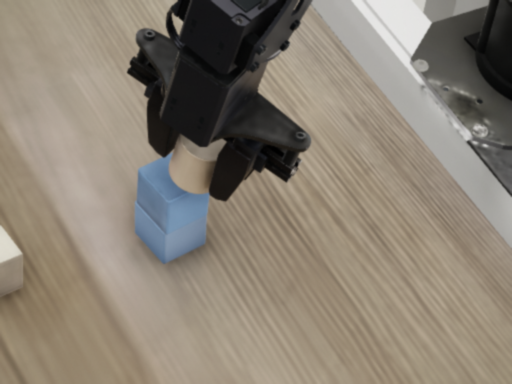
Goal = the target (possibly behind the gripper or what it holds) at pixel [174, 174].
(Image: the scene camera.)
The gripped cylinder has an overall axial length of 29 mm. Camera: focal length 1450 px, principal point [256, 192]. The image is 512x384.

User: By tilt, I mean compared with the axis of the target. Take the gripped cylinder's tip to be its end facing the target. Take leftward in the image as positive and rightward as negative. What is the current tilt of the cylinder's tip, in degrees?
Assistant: 10°

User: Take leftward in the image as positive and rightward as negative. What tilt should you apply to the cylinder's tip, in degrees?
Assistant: -10°

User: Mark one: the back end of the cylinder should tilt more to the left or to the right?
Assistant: left

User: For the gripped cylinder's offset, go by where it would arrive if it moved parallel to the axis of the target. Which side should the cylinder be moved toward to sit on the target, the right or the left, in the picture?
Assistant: left

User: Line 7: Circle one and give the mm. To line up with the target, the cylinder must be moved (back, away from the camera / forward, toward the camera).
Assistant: Back, away from the camera, 9.3 mm

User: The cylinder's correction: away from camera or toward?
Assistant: Away from the camera.

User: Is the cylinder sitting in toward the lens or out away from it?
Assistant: in

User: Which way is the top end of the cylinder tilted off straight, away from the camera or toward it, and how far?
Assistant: Toward the camera, 6 degrees

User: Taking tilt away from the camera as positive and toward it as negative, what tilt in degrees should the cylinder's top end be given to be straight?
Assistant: +6°
